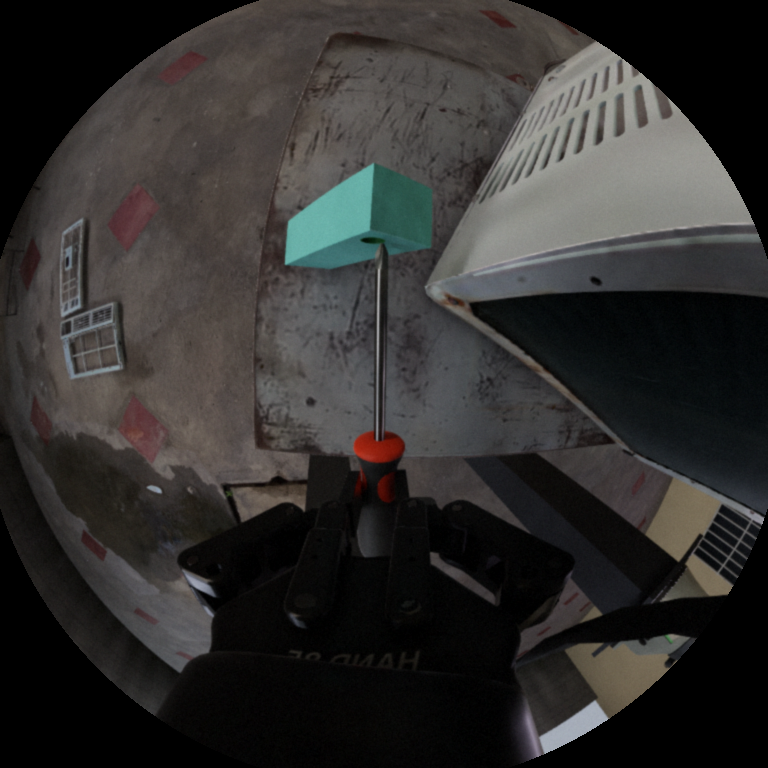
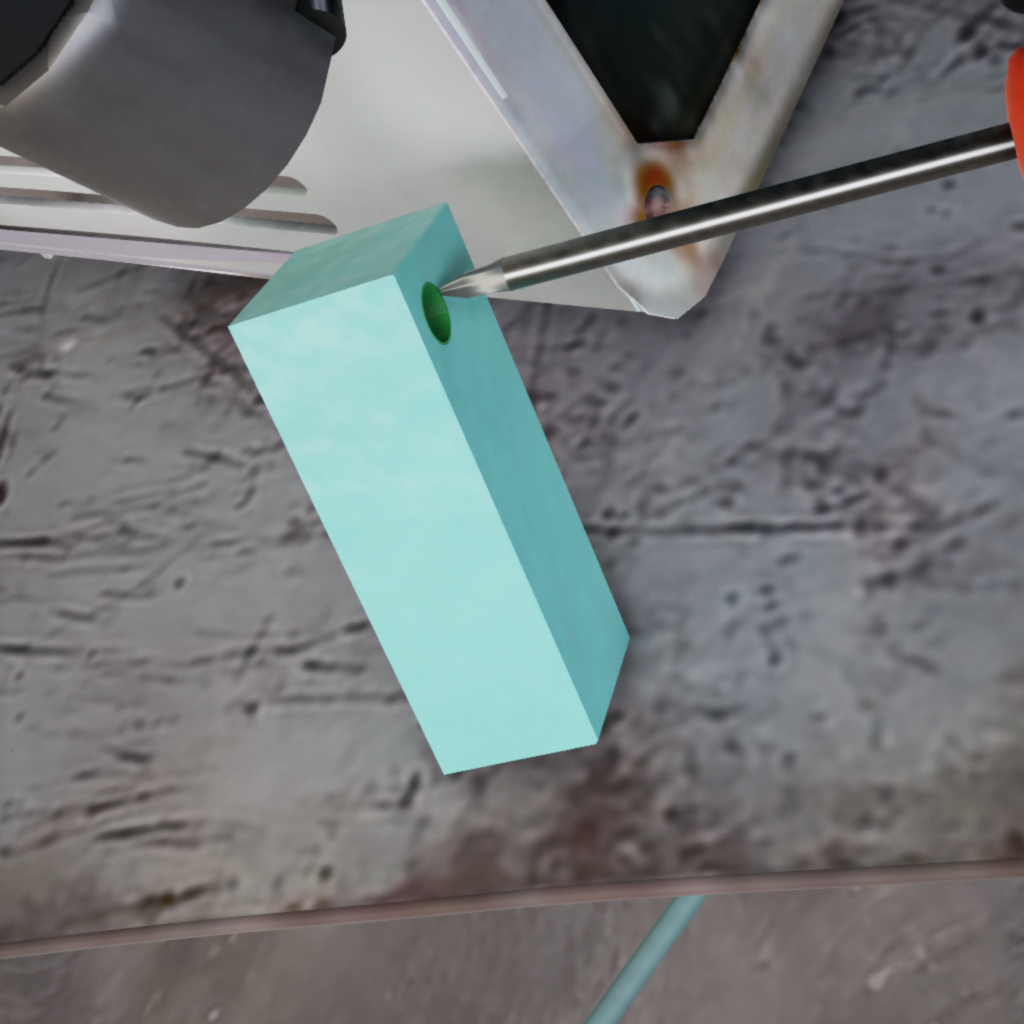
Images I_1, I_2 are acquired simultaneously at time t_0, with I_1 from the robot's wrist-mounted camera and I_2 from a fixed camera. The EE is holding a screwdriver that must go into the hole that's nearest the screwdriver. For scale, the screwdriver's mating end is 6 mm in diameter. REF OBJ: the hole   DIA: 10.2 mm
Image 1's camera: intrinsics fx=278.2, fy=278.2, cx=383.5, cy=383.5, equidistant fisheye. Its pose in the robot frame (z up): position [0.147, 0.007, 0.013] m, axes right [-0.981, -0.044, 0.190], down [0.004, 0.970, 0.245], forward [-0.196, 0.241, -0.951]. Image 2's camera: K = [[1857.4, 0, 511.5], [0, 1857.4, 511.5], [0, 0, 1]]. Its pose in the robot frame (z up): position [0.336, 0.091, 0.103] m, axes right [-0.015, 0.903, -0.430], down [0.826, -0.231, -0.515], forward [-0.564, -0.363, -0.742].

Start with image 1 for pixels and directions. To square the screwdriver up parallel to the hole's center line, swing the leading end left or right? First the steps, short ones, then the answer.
Leading end at (382, 243)
50 mm back along its center line: (380, 351)
If it were straight, that would be at (377, 354)
The difference has a component of 3.4 px right
At about 2.19 px/mm, that's 3.4 / 2.19 = 1.6 mm
Its rear end leans asin(1.6 / 50) = 2° that way, so its leading end points left
So: right
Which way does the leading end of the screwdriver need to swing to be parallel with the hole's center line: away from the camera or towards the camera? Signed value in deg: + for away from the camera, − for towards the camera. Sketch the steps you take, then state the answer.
If it were straight, the screwdriver would be seen about 75° from end-on
It's seen about 81° from end-on
Its rear end leans 81 - 75 = 6° away from the camera, so its leading end points towards the camera
So: +6
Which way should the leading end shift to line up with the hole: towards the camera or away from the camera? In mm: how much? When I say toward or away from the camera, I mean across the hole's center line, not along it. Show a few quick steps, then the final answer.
Image 1: leading end at (382, 243), hole at (372, 240)
Image 2: leading end at (442, 291), hole at (436, 313)
Let g be the gap along the axis, d the offset away from image 1's camera, and s the offset to the right in image 1
s ≈ 4.2 mm
In image 1 it looks 1.1 mm out along the axis: 0.96 g + 0.27 d = 1.1
In image 2 it looks -3.3 mm across the axis (down is positive): 0.58 d - 0.82 s = -3.3
Solving: g = 1.1 mm, d = 0.2 mm
So: towards, 0.2 mm
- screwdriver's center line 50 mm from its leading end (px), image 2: (725, 216)
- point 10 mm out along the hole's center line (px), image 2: (489, 297)
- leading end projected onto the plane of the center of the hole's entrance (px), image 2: (436, 293)
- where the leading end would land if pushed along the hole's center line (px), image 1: (382, 241)
